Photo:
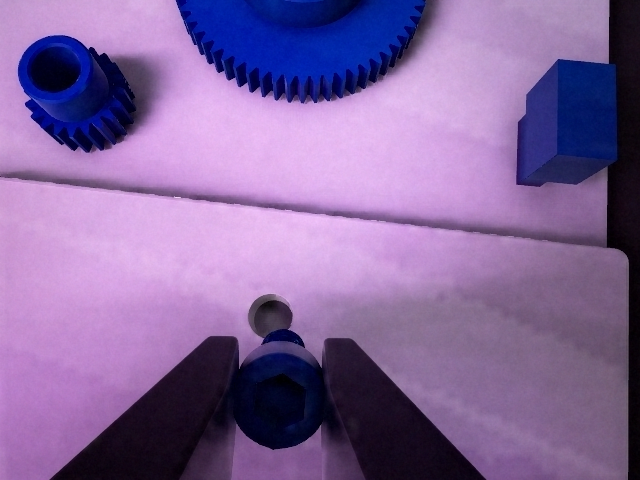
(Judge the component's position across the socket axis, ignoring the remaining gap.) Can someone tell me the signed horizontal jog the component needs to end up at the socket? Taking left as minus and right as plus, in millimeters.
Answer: -2.9 mm

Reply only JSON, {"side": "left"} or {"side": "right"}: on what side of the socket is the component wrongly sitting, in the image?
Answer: {"side": "right"}

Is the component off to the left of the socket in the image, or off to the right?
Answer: It's off to the right.

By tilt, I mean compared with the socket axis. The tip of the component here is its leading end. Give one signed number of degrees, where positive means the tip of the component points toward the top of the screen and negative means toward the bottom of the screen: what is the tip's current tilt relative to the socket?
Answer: 13

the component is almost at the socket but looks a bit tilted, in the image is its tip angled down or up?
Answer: its tip is angled up.

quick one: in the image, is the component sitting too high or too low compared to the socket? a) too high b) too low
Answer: b
